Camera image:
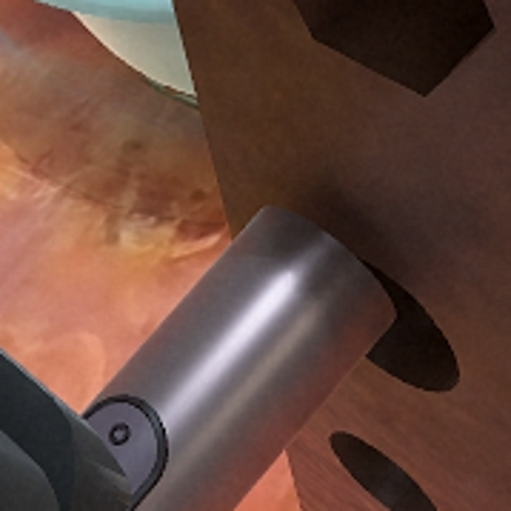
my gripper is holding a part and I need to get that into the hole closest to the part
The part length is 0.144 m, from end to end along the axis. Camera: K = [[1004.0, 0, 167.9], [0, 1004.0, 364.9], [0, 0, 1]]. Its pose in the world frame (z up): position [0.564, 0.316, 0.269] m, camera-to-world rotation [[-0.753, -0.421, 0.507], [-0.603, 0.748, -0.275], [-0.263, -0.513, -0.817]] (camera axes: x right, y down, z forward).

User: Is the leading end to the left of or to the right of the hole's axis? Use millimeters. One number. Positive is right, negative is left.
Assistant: -10.3

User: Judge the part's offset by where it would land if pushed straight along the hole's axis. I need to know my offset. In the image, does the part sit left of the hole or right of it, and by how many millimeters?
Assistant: Left of it, 10.3 mm

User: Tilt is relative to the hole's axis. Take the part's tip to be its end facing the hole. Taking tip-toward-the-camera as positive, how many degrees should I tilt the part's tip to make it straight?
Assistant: -6.1 degrees

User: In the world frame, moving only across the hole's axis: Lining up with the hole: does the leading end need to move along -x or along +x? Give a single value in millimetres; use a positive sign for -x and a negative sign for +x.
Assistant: 3.4

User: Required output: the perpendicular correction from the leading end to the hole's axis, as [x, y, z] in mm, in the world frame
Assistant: [-3.4, 0.4, -15.3]

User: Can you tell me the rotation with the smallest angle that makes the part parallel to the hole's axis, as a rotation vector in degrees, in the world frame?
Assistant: [7, -1, 0]

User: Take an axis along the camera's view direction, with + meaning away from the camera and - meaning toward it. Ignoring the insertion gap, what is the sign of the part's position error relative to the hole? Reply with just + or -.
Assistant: -

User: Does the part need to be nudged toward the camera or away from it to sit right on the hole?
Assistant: Away from it

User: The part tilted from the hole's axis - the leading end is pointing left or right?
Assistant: left

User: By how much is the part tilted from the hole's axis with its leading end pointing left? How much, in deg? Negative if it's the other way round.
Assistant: 2.7

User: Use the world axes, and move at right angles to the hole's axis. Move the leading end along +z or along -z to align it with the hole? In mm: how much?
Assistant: 15.3 mm -z

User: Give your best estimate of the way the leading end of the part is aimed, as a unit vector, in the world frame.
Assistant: [-0.12, -0.99, 0.12]

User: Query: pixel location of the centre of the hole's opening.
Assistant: (377, 321)

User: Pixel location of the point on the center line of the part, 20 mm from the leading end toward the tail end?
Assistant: (226, 381)

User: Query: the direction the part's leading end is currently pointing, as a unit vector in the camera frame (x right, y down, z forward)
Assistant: [0.65, -0.75, 0.12]

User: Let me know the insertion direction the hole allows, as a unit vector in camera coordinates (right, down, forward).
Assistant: [0.68, -0.70, 0.22]

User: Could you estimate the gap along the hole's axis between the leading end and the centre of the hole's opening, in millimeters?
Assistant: 4.1

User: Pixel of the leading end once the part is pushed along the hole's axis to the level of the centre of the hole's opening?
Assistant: (346, 245)

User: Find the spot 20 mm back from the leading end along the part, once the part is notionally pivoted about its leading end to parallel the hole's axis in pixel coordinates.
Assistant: (222, 373)

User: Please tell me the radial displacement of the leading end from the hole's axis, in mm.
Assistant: 15.7
